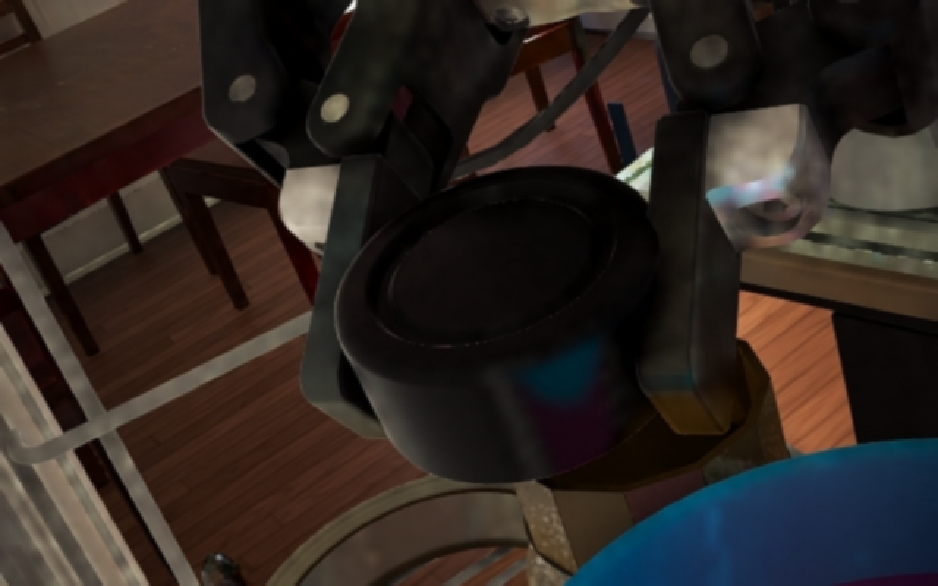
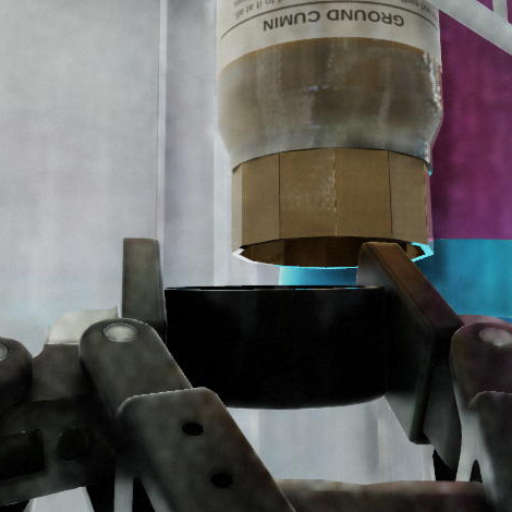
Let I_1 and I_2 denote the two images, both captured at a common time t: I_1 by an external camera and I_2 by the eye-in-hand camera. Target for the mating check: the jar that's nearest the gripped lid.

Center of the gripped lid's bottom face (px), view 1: (530, 365)
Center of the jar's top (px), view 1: (630, 399)
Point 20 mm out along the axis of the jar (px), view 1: (593, 276)
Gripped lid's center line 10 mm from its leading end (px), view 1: (510, 311)
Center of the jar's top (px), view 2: (331, 255)
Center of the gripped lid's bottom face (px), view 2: (265, 287)
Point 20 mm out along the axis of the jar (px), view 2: (334, 361)
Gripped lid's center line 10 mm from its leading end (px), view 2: (267, 340)
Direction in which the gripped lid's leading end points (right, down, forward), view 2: [-0.01, -0.99, 0.10]
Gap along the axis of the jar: 6.6 mm
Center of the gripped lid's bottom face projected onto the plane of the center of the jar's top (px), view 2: (265, 252)
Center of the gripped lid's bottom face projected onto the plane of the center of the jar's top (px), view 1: (543, 403)
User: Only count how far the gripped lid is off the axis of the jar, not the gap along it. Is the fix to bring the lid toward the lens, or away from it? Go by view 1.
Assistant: Toward the lens, 5.5 mm.
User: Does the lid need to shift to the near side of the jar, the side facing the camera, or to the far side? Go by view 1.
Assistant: near
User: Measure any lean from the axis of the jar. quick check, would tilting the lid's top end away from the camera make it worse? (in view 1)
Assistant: no
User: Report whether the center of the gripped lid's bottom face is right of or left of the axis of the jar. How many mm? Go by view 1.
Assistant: Left, 11.5 mm
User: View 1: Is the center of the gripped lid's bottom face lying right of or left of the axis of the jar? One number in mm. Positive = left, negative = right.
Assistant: 11.5
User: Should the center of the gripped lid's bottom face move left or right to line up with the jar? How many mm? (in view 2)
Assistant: Right, 12.5 mm
